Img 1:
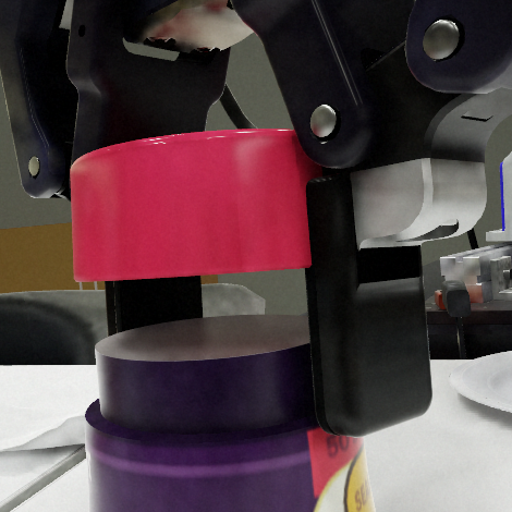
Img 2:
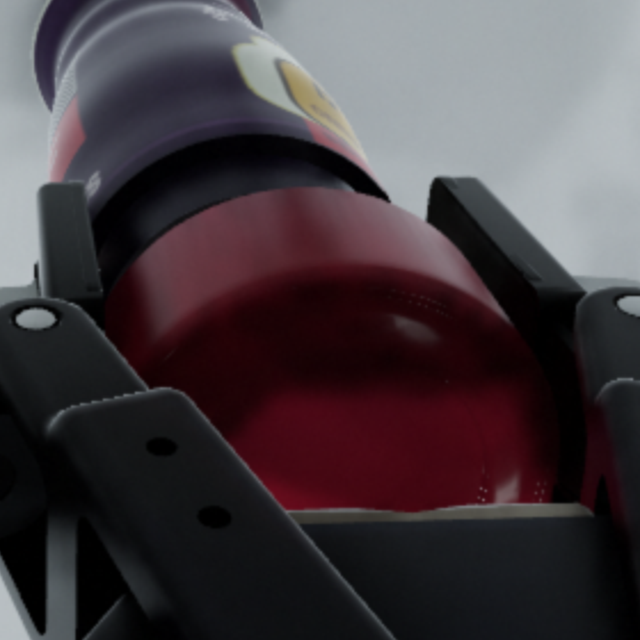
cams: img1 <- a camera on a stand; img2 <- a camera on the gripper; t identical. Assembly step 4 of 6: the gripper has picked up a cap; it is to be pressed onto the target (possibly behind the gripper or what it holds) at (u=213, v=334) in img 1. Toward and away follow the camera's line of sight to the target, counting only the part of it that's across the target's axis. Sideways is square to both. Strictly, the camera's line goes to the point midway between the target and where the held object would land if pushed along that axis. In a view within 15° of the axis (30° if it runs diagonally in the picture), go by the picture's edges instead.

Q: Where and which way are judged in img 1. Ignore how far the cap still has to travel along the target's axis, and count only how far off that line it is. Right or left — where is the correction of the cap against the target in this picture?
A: Left
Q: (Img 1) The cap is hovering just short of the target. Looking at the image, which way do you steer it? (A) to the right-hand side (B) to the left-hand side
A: B
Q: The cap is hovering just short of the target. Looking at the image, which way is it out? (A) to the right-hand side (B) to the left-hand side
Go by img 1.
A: A
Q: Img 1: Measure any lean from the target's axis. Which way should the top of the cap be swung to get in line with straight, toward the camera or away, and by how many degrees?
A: Toward the camera, 4°
